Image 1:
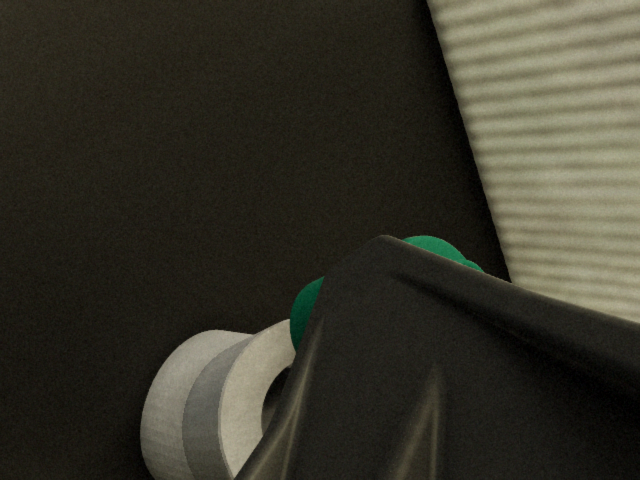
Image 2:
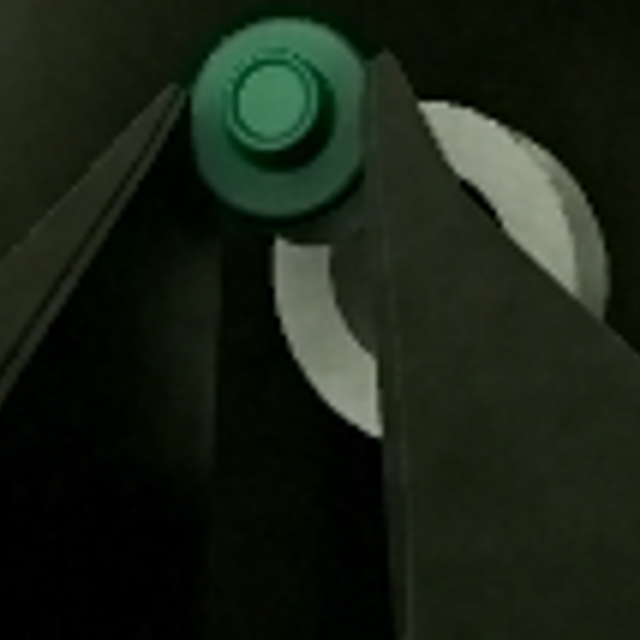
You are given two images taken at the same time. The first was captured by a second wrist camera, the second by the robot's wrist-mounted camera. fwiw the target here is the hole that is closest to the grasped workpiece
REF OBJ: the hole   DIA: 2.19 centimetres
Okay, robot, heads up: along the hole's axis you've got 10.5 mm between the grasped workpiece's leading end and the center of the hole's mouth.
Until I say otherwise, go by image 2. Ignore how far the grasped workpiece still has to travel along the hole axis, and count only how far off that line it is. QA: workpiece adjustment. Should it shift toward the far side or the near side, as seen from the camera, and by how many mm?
Near side, 10.1 mm
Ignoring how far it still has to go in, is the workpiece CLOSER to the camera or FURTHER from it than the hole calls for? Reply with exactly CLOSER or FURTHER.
FURTHER
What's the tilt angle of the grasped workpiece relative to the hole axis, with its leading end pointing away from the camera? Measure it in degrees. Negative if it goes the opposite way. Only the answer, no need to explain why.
9
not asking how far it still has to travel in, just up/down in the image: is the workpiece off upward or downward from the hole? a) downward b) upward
b
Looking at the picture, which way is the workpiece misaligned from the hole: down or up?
Up
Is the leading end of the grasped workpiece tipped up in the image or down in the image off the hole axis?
down
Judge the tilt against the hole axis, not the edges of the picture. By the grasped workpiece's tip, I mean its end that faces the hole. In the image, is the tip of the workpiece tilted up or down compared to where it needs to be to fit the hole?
down
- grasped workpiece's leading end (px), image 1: [331, 330]
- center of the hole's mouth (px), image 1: [321, 419]
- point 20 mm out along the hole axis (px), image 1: [375, 412]
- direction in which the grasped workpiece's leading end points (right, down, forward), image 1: [-0.59, 0.28, 0.76]
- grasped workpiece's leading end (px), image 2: [314, 166]
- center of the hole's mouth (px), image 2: [419, 266]
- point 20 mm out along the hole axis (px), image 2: [370, 267]
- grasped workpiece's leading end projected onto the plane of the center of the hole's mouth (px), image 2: [342, 171]
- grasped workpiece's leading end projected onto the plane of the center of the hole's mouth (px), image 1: [307, 340]
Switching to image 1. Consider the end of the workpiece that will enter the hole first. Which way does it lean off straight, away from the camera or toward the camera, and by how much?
Toward the camera, 13°
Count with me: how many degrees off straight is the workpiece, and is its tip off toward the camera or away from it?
13 degrees, toward the camera.
